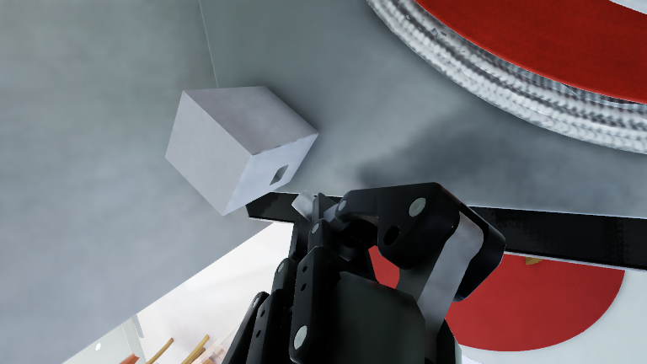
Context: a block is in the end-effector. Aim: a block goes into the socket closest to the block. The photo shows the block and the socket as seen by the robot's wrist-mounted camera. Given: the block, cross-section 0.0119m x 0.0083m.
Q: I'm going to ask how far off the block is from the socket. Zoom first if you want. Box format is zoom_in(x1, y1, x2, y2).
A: zoom_in(220, 120, 320, 220)
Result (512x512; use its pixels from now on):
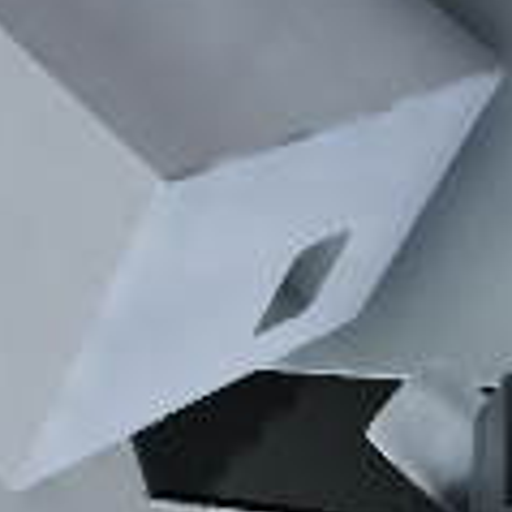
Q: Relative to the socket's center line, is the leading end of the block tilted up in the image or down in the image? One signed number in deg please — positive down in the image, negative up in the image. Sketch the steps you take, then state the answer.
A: Leading end at (402, 392)
10 mm back along its center line: (462, 449)
If it were straight, that would be at (462, 449)
The difference has a component of 0.7 px down in the image
At about 8.48 px/mm, that's 0.7 / 8.48 = 0.1 mm
Its tail end leans asin(0.1 / 10) = 1° that way, so its leading end points up in the image
=> -1
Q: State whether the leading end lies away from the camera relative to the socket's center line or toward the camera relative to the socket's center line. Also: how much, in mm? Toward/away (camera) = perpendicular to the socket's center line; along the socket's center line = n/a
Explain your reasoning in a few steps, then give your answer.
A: Leading end at (402, 392), socket at (303, 281)
Gap along the axis ≈ 19.2 mm
Pushed straight in, it lands at (290, 288)
Its miss has a component of 5.7 px toward the camera
Scale that way ≈ 2.57 px/mm
Offset = 5.7 / 2.57 = 2.2 mm
=> 2.2 mm toward
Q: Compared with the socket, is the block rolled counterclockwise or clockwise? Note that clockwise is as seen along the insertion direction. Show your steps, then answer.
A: Across its leading end, its midline runs from (373, 428) to (432, 356)
Matched to the socket, that would run from (380, 424) to (425, 359)
So it's rolled about 17° clockwise
=> Clockwise
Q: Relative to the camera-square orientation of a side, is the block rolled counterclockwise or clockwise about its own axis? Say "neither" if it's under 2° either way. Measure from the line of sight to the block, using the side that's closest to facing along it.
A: Counterclockwise
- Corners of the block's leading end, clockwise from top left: (418, 361), (444, 352), (387, 422), (358, 434)
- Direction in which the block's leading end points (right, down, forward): [-0.73, -0.67, 0.17]
